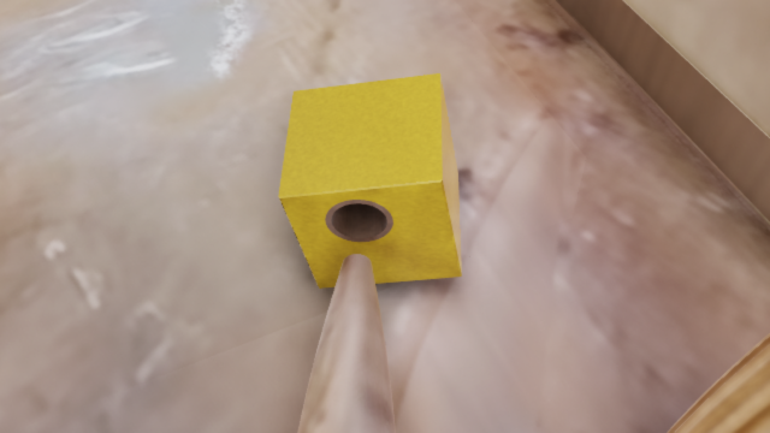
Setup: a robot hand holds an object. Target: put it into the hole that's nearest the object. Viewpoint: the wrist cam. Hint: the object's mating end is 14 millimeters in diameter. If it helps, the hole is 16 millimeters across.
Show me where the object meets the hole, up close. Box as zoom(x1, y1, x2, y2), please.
zoom(280, 153, 560, 433)
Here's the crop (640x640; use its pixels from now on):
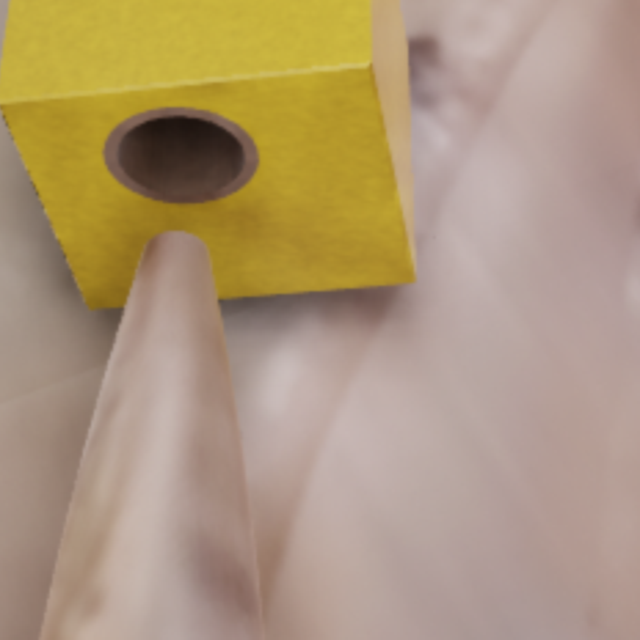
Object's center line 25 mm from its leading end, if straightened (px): x=166, y=413
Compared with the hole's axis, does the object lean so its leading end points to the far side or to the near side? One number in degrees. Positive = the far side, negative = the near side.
+8.5
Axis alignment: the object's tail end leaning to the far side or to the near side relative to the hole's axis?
Near side
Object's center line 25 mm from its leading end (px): x=167, y=394
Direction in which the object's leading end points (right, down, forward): [0.02, -0.68, 0.74]
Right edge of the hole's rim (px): x=245, y=160
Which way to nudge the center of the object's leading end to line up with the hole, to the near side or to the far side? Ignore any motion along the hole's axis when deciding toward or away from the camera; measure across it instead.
Near side
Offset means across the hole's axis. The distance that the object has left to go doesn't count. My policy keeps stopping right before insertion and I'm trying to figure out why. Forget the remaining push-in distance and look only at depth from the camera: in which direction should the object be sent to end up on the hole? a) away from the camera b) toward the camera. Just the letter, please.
b
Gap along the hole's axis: 6.4 mm
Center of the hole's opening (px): x=181, y=157
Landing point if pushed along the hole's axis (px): x=179, y=203
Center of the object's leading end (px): x=176, y=243
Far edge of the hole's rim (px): x=178, y=195
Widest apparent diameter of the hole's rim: 128 px
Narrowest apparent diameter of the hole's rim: 79 px
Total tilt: 8.5°
